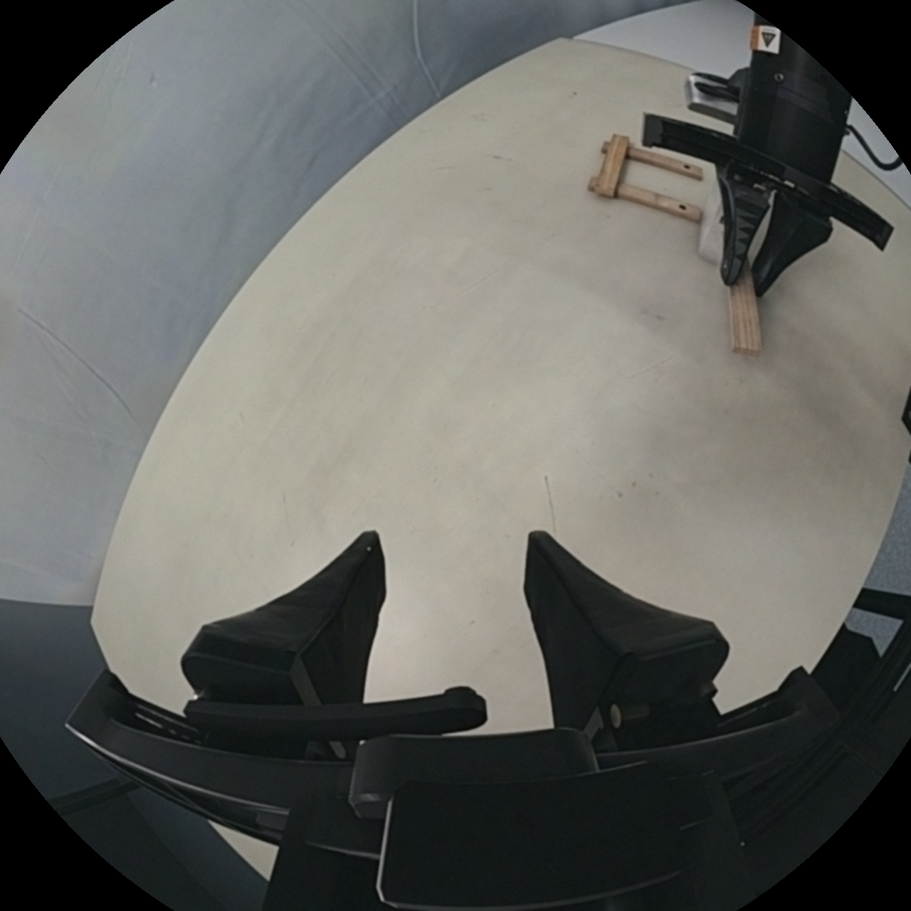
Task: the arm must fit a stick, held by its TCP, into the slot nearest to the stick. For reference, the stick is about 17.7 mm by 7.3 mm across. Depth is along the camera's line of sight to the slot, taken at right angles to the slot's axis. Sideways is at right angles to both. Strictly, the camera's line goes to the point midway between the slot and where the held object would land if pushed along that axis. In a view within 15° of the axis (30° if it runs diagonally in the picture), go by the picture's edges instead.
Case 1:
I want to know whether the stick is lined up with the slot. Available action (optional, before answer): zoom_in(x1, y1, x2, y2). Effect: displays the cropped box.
zoom_in(680, 180, 800, 300)
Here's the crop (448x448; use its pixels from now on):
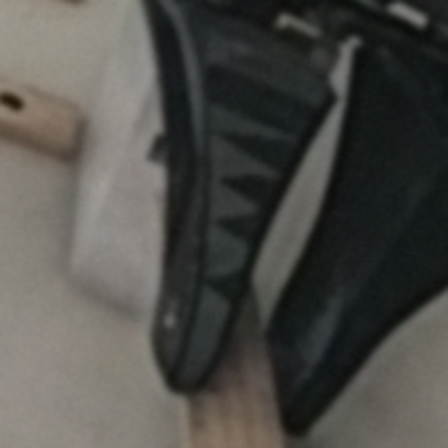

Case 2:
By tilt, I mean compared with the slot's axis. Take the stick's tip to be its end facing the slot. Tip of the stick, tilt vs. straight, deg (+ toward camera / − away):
-5.0°

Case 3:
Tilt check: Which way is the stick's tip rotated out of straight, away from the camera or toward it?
The tip is rotated 5.0° away from the camera.

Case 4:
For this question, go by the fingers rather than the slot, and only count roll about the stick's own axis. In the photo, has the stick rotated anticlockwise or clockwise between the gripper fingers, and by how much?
It has rotated 16.0° anticlockwise between the fingers.

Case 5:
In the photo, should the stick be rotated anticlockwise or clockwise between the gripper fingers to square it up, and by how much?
It should be rotated 16.0° clockwise between the fingers.

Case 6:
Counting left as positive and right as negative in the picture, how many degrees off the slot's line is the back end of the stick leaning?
-8.2°

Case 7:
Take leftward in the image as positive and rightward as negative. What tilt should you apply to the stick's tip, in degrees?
-8.2°

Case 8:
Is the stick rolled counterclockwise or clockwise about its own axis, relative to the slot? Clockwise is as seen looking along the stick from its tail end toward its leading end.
counterclockwise

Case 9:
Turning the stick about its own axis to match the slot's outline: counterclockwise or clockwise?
clockwise
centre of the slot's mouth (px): (192, 163)
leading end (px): (193, 208)
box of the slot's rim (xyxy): [145, 132, 240, 194]
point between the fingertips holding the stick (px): (223, 382)
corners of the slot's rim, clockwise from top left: (156, 132), (240, 167), (226, 194), (145, 160)
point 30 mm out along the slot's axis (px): (190, 258)
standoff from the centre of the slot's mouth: 14 mm
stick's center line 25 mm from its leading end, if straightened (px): (191, 291)
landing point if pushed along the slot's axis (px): (194, 164)
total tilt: 9.6°
